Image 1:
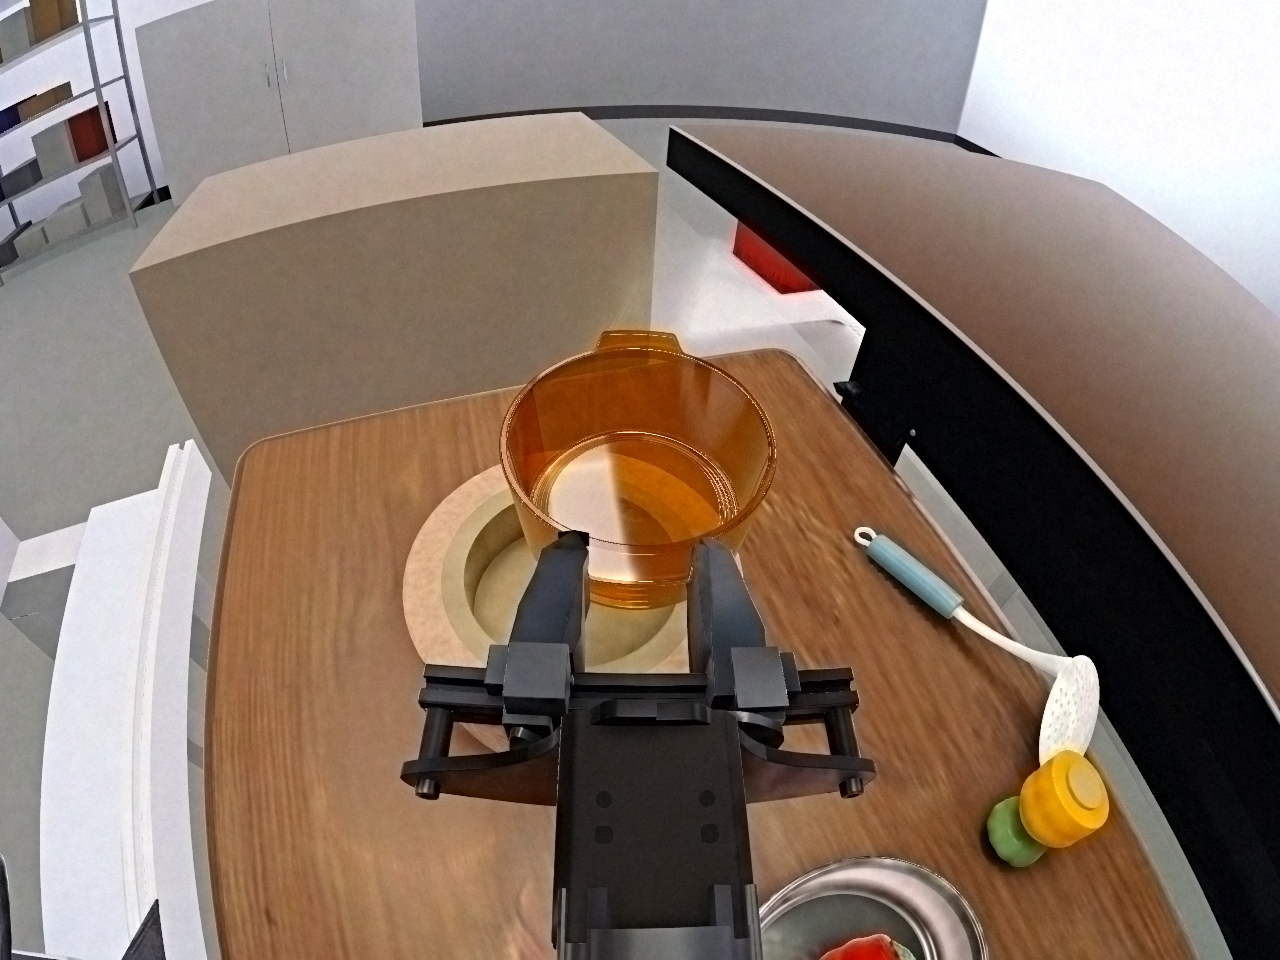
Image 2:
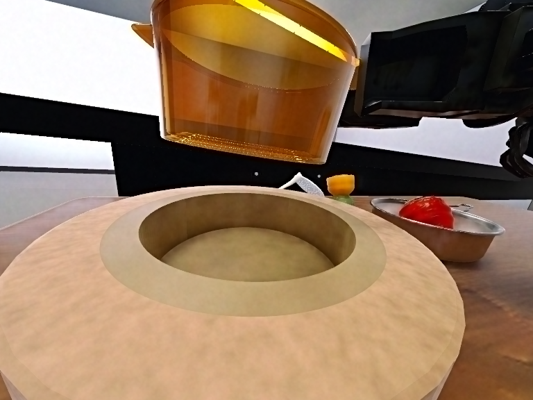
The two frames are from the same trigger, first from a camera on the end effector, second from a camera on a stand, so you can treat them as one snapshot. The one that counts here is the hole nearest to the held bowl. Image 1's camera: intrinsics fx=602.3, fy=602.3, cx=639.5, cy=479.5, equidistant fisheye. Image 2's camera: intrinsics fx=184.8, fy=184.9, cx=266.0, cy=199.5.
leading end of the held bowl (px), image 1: [633, 511]
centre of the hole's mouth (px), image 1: [572, 569]
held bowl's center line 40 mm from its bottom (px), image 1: [639, 433]
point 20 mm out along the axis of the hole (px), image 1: [570, 536]
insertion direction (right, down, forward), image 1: [-0.06, 0.69, 0.73]
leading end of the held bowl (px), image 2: [247, 150]
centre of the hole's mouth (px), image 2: [252, 215]
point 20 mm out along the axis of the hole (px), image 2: [255, 170]
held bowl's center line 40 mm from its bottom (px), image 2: [259, 60]
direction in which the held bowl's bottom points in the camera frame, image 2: [-0.16, 0.95, 0.28]
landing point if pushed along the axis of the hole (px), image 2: [245, 200]
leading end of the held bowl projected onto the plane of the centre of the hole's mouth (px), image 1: [630, 556]

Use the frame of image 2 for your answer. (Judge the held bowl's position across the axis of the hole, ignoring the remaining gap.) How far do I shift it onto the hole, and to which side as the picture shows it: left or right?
4.0 mm to the right

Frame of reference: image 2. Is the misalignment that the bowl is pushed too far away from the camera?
Yes

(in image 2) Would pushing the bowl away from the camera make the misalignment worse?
Yes

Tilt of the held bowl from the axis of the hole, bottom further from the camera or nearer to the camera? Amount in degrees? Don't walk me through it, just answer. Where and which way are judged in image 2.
further, 1.2 deg

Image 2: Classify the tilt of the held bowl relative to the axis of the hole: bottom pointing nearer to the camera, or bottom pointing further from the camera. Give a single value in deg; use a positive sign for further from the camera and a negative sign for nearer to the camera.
1.2

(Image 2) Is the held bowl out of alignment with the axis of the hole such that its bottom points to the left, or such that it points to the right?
left

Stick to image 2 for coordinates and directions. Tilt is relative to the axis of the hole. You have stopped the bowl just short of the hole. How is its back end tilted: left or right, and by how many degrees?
Right, 4.7°

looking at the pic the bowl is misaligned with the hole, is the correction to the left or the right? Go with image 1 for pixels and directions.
to the left
